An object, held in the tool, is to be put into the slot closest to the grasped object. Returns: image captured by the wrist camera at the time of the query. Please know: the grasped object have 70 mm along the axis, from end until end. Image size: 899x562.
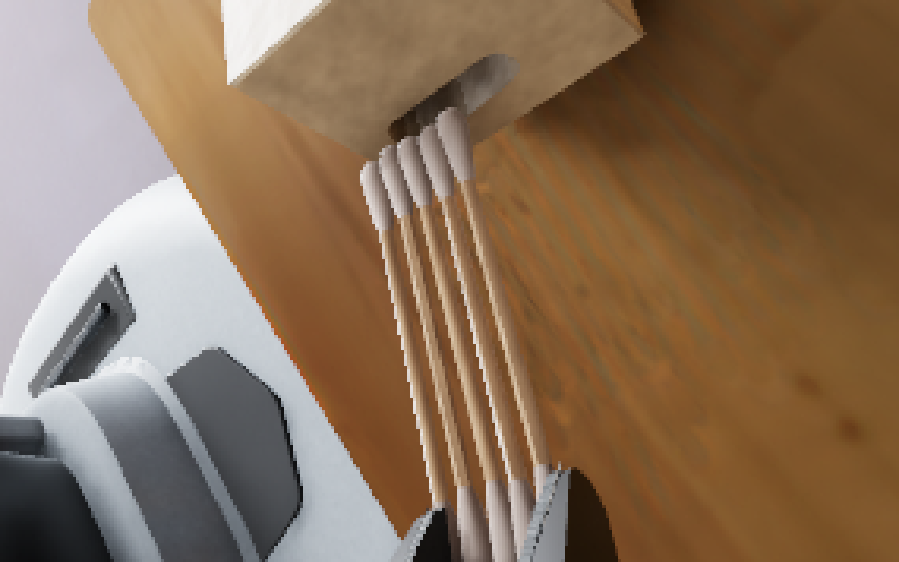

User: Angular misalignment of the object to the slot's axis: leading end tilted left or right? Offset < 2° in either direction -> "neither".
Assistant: neither
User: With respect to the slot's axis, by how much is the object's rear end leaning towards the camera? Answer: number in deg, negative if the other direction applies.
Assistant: -4.7
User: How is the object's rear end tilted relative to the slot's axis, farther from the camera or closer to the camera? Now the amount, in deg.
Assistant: Farther, 4.7°
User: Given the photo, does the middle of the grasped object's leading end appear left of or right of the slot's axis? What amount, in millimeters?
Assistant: Left, 7.9 mm
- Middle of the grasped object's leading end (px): (410, 134)
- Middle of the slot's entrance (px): (453, 102)
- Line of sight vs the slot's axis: 50.7°
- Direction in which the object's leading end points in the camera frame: [-0.12, -0.87, 0.48]
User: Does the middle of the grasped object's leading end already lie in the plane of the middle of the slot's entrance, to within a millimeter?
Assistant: No
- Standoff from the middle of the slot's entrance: 4.3 mm
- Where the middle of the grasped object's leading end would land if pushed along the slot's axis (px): (406, 114)
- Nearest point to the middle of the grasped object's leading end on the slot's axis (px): (459, 122)
